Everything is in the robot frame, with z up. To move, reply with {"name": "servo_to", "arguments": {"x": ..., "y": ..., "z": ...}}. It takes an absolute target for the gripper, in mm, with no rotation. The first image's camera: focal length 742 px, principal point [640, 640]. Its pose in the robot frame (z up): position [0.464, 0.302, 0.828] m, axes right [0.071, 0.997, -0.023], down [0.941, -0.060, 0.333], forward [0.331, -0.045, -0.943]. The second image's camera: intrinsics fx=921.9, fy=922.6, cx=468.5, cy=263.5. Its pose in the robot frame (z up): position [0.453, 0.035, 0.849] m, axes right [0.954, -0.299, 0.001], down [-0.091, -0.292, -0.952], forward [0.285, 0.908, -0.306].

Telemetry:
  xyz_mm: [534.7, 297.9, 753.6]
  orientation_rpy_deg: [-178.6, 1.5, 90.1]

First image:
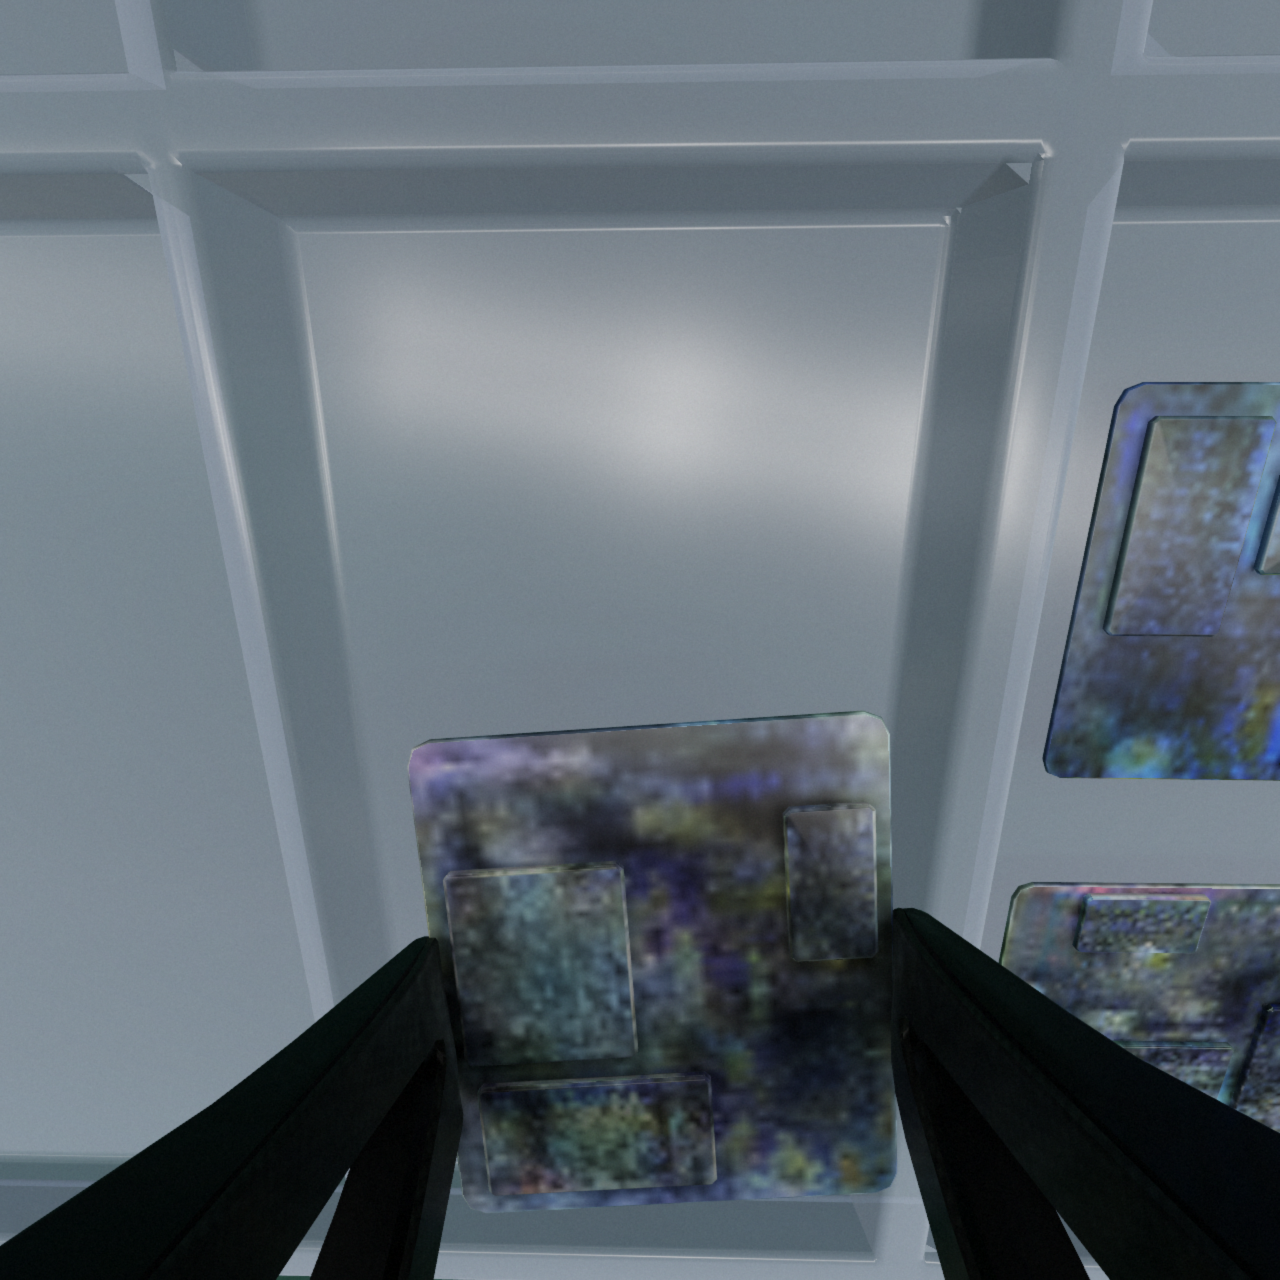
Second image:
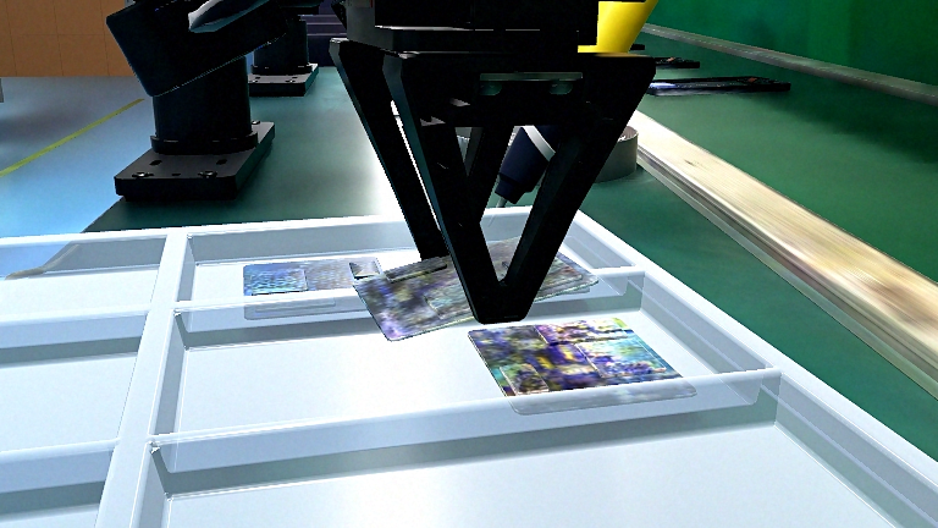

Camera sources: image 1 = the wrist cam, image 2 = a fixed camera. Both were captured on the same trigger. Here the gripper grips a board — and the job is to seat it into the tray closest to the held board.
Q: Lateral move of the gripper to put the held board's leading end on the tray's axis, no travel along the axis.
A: {"name": "servo_to", "arguments": {"x": 526.8, "y": 292.2, "z": 753.6}}

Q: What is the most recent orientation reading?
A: [-178.6, 1.5, 90.1]
